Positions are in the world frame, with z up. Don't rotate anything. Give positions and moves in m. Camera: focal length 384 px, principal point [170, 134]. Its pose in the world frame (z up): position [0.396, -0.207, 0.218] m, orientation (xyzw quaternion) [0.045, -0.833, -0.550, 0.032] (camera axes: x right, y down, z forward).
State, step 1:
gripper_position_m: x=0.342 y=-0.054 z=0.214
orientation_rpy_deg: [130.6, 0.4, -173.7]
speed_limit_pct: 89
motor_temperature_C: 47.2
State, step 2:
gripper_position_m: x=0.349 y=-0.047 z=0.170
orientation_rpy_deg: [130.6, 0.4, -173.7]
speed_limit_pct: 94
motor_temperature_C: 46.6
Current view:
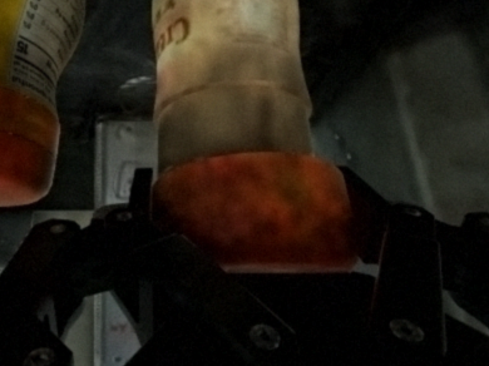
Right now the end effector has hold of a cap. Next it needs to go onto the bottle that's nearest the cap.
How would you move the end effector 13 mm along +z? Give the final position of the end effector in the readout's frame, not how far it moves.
x=0.349 y=-0.047 z=0.183

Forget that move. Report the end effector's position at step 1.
x=0.342 y=-0.054 z=0.214

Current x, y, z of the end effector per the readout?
x=0.349 y=-0.047 z=0.170
